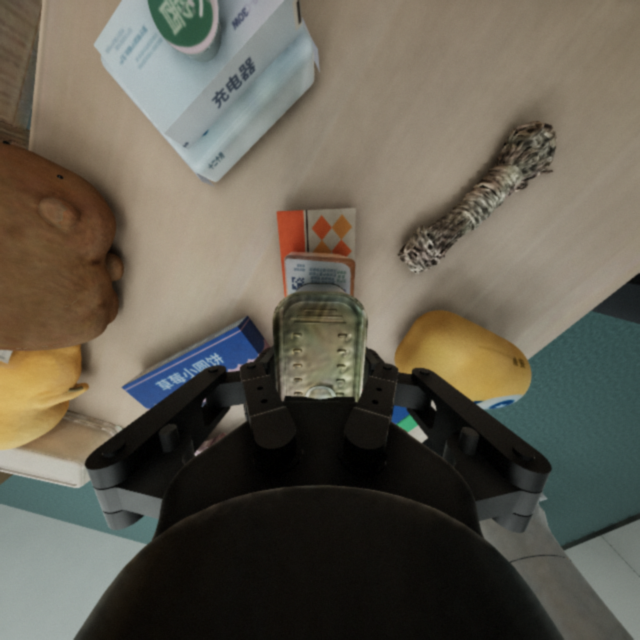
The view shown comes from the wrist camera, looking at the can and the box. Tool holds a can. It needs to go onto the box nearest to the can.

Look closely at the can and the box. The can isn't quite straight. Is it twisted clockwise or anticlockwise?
clockwise
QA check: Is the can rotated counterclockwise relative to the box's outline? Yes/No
No
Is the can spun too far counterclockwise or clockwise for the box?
Clockwise
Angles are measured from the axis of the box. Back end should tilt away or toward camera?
away
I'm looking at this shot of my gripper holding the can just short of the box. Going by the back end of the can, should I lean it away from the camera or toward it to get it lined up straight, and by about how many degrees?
Away from the camera, 7°
